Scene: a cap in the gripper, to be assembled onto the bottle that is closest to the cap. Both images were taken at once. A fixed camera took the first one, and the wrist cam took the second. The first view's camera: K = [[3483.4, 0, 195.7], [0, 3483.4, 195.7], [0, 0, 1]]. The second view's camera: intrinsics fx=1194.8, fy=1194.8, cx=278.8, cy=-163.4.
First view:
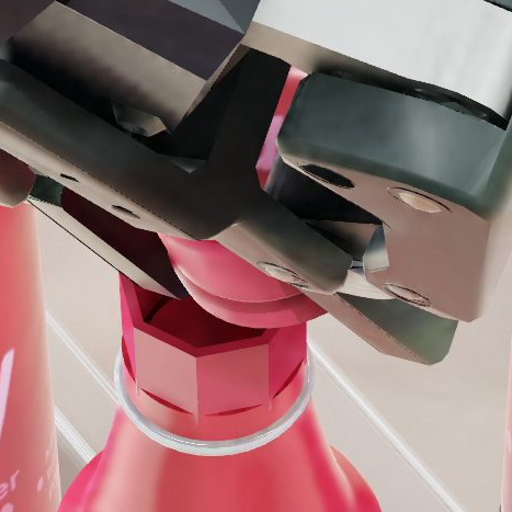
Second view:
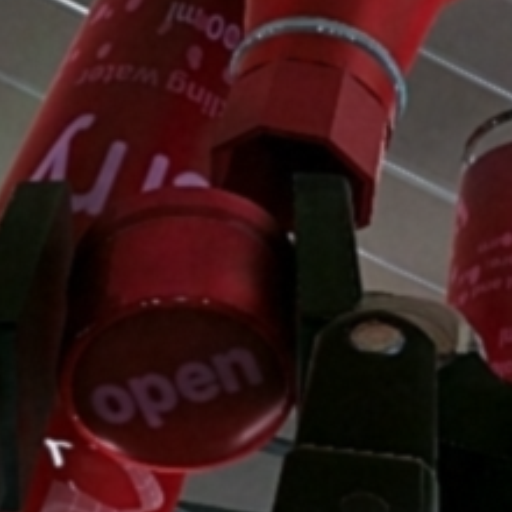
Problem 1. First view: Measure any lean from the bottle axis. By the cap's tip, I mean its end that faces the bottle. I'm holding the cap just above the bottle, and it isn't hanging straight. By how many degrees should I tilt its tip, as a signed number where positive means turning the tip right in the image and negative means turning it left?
-18°

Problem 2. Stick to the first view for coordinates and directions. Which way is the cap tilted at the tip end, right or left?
Right

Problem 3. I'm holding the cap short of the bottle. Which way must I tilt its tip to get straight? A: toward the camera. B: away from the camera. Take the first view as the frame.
A

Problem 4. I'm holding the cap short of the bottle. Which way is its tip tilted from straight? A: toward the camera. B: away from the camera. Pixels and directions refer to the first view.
B

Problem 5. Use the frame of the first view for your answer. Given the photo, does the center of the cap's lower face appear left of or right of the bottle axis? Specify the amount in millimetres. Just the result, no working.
9.6 mm right

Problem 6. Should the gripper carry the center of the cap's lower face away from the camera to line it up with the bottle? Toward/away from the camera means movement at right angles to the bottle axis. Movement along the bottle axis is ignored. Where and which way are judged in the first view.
Yes

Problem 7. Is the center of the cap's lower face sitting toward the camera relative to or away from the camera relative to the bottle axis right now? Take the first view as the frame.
Toward

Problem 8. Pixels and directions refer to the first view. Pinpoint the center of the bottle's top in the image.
(212,282)

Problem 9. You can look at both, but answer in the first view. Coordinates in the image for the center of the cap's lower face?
(287,226)

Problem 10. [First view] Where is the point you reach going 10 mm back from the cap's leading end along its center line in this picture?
(262,181)

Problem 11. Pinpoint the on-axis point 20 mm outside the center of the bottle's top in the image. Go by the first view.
(209,180)

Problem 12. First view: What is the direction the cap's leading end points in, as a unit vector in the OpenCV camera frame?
[0.33, 0.55, 0.77]

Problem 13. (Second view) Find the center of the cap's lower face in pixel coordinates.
(186,279)

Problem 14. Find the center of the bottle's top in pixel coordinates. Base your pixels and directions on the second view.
(290,187)

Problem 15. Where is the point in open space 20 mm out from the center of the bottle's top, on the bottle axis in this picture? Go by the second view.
(257,317)

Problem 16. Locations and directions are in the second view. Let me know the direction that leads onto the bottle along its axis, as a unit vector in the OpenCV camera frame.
[0.21, -0.56, 0.80]

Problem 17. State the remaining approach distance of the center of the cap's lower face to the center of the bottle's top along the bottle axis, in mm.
15.7 mm

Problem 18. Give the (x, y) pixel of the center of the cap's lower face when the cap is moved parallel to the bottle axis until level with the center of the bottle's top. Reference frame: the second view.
(217,181)

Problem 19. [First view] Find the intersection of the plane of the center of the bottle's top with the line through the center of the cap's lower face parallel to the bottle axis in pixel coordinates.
(288,306)
